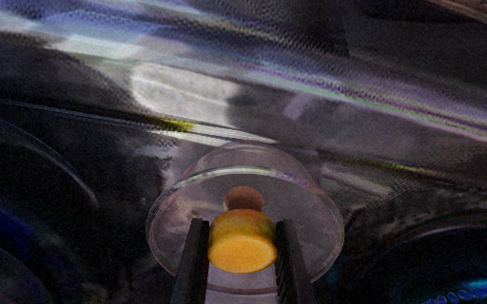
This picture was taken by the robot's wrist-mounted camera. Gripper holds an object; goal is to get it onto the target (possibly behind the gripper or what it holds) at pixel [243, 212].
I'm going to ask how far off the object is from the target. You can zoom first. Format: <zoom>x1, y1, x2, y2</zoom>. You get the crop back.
<zoom>180, 160, 310, 290</zoom>
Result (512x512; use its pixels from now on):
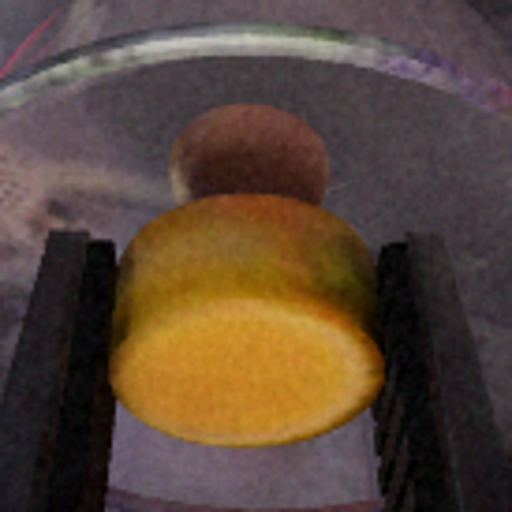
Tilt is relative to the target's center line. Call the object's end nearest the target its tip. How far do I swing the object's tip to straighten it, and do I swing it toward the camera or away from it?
3°, away from the camera
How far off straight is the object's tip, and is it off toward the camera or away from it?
3°, toward the camera
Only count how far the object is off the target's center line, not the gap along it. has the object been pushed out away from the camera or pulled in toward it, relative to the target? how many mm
pulled in toward the camera, 7 mm
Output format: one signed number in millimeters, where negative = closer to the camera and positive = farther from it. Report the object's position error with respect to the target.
-7
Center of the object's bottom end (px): x=246, y=273
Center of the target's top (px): x=249, y=207
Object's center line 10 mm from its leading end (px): x=244, y=346
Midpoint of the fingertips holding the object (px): x=245, y=292
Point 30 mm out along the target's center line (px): x=243, y=403
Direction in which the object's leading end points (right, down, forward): [0.02, -0.58, 0.82]
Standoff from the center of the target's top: 17 mm
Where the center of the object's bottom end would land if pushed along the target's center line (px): x=249, y=173
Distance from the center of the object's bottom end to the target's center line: 7 mm
